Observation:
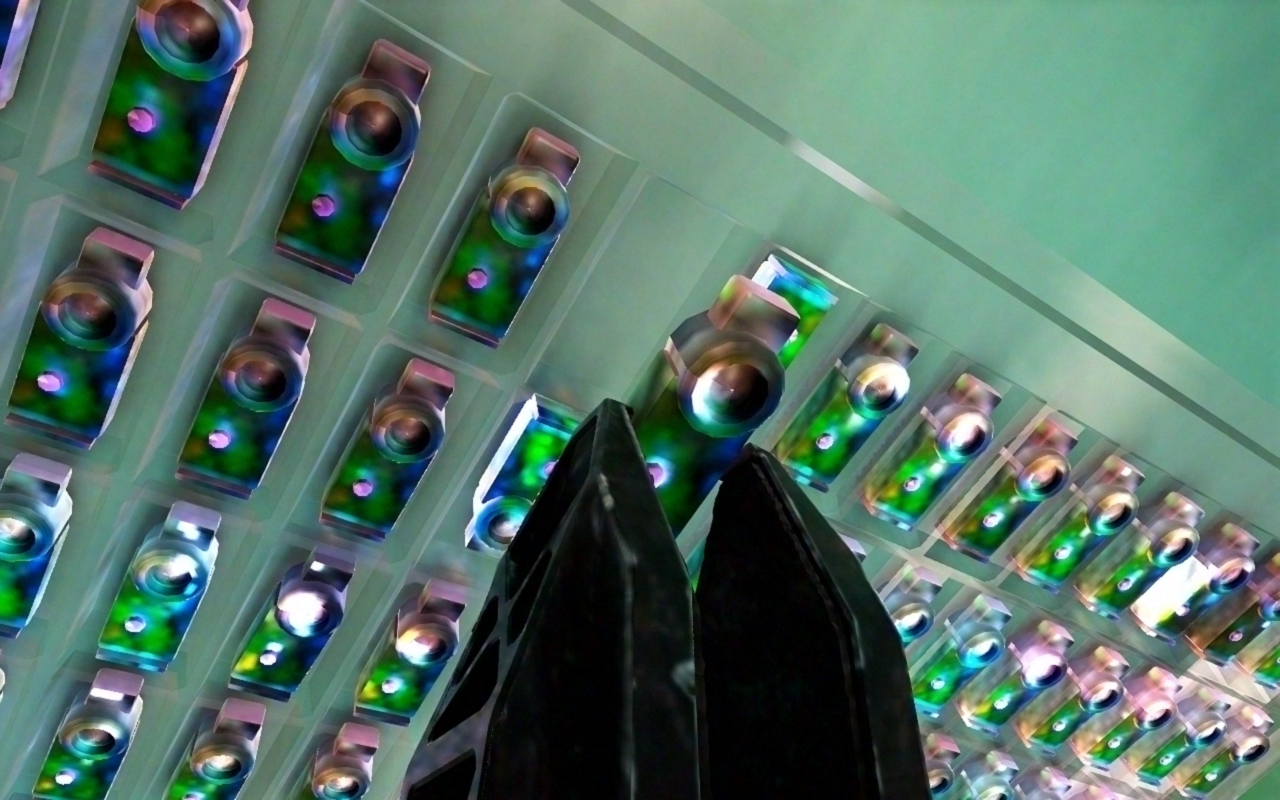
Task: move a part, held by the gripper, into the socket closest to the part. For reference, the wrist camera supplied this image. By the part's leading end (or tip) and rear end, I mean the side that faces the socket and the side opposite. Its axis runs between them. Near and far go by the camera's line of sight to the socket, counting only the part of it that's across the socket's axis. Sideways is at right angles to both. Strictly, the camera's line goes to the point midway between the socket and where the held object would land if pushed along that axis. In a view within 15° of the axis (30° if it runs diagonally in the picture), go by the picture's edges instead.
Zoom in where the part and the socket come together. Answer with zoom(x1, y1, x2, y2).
zoom(320, 0, 980, 660)
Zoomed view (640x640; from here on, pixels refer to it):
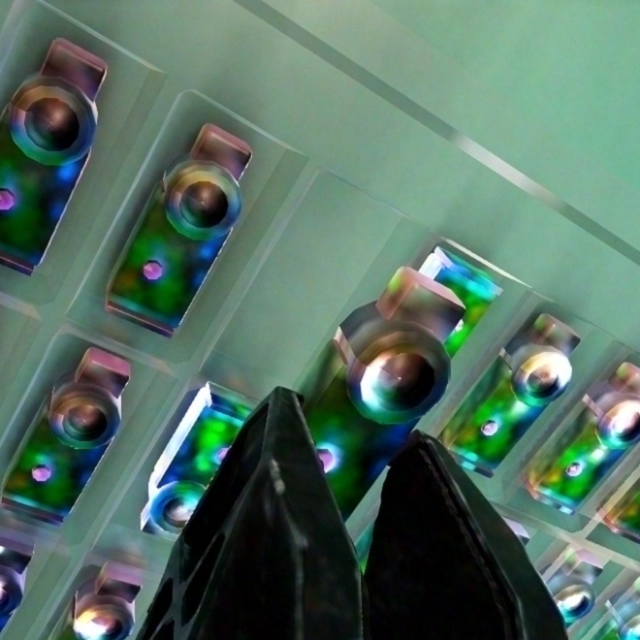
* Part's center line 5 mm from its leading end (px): (361, 409)
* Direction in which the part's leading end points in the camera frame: [-0.20, -0.50, 0.84]
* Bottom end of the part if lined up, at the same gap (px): (374, 433)
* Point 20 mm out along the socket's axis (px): (338, 358)
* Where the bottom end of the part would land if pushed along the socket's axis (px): (292, 264)
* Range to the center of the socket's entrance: 13.8 cm
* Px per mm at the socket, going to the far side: 5.3
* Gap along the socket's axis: 40.2 mm
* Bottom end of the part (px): (351, 388)
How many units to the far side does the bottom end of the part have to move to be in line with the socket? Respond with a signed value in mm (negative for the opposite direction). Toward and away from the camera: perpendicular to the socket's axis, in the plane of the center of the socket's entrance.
7.7
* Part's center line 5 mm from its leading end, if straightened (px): (361, 409)
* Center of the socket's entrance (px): (312, 302)
